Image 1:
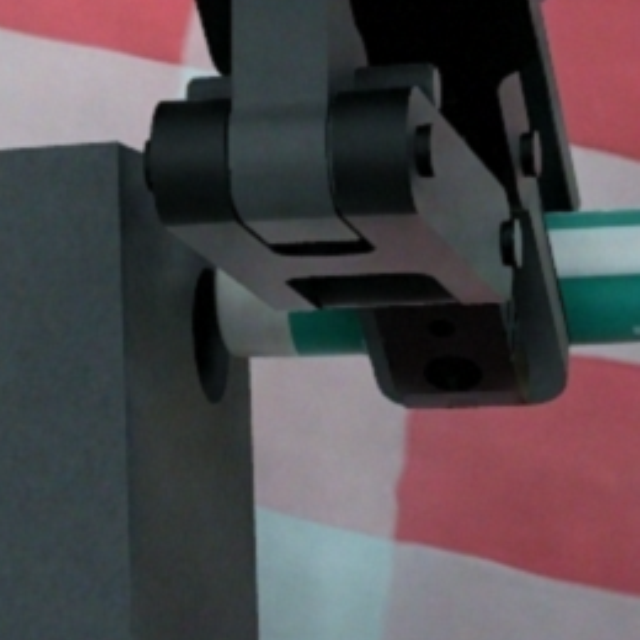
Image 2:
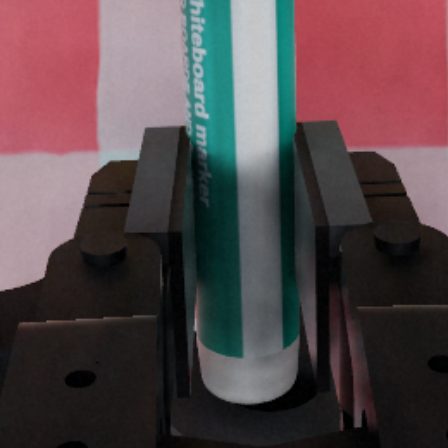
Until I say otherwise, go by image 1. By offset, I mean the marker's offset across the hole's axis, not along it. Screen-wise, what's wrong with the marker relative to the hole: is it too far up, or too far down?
It's too far up on the screen.
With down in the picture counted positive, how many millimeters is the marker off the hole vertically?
-4.6 mm
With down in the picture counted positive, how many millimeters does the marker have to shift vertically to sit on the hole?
4.6 mm
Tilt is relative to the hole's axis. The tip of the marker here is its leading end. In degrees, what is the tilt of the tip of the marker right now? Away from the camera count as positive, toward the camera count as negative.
-2°
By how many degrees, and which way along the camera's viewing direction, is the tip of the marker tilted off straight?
2° toward the camera
